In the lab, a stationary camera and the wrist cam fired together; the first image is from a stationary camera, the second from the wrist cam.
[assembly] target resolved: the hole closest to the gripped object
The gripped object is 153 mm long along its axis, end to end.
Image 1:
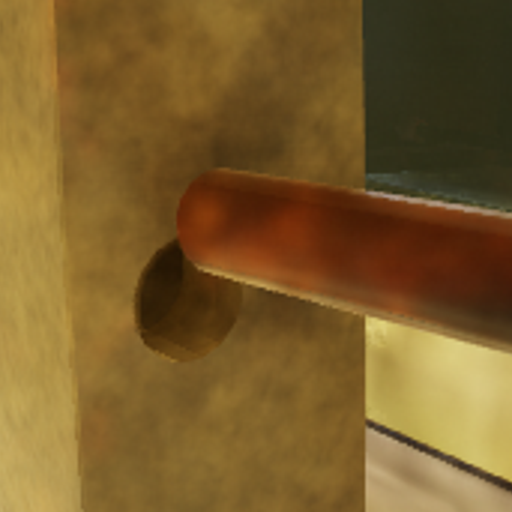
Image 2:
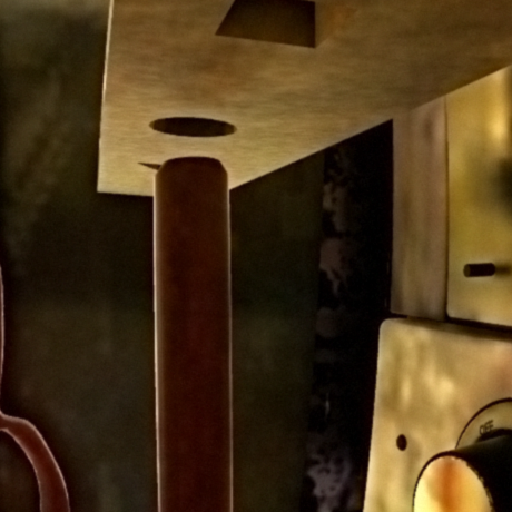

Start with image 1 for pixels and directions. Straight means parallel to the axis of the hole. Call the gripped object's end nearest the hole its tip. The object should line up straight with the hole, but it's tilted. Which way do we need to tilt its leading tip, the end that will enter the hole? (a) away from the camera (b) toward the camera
a
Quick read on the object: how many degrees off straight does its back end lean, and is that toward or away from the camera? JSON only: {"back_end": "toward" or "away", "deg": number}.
{"back_end": "away", "deg": 2}
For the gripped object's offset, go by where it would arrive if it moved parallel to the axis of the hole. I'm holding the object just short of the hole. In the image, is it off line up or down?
up
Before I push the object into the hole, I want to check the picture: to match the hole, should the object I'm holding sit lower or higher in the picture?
lower
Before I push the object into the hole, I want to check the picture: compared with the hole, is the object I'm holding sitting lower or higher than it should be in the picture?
higher
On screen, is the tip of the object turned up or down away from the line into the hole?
down
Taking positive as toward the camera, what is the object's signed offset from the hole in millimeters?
+5 mm
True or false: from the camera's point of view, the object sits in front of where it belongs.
True
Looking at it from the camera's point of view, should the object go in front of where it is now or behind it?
behind
